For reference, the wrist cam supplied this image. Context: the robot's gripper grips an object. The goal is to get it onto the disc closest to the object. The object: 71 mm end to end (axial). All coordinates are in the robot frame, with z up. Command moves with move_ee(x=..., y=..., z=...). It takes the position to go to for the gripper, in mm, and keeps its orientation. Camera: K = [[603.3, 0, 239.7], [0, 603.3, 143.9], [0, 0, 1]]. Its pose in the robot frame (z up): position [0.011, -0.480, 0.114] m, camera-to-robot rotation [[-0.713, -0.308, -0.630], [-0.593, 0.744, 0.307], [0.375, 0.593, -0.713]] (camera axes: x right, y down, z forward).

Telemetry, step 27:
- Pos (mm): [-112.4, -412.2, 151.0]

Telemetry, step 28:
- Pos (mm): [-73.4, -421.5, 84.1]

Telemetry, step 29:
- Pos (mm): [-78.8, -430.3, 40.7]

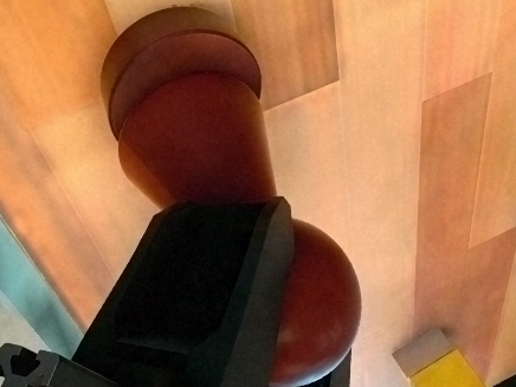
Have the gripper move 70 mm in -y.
move_ee(x=-78.8, y=-500.3, z=40.7)

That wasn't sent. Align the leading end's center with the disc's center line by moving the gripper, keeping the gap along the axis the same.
move_ee(x=-72.6, y=-437.9, z=40.7)

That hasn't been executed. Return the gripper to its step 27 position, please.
move_ee(x=-112.4, y=-412.2, z=151.0)
